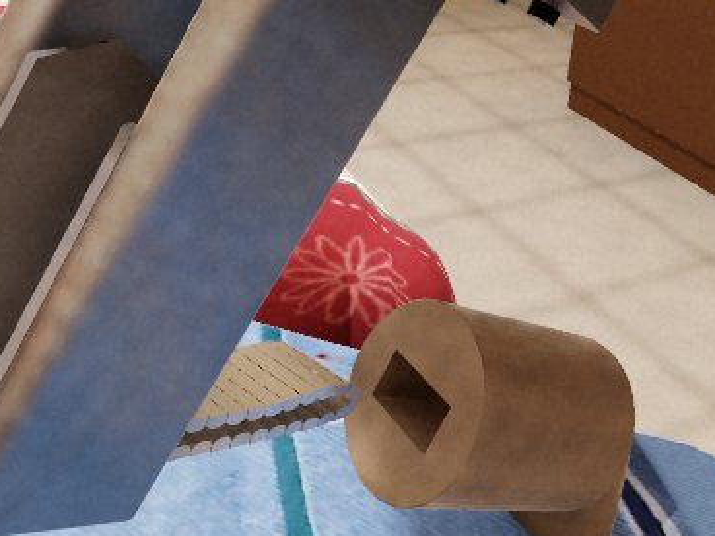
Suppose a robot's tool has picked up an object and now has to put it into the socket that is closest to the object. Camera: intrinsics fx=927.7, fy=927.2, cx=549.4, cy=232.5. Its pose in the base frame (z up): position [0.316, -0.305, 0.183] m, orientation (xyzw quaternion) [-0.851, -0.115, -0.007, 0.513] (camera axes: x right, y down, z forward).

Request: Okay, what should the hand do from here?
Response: Swing the object's rear end 13 degrees up in the image and 9 degrees farther from the camera, pivoting on its leading end. Roll it 7 degrees clockwise, as seen from its rear end. Shift the object 2.2 mm down in the image. Then slide it straight in.
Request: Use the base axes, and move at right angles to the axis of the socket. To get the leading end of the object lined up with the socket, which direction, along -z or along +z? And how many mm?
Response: 1.9 mm -z
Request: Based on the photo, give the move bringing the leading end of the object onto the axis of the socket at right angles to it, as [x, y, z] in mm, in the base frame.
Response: [-0.2, -1.2, -1.9]
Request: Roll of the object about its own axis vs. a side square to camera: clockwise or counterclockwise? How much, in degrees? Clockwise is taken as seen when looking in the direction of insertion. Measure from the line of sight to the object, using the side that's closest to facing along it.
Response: 33 degrees clockwise
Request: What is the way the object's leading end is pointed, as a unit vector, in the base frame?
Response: [0.41, 0.84, -0.35]
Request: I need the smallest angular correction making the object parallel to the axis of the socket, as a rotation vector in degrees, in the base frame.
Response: [-10, 0, -13]
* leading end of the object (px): (327, 377)
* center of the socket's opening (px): (409, 400)
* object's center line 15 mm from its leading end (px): (263, 388)
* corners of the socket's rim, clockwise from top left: (396, 348), (451, 407), (423, 455), (371, 394)
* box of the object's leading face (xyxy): [291, 345, 365, 411]
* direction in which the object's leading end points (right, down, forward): [0.52, 0.01, 0.86]
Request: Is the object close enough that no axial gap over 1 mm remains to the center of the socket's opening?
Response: no
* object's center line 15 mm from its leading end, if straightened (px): (256, 367)
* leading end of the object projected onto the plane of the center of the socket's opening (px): (412, 389)
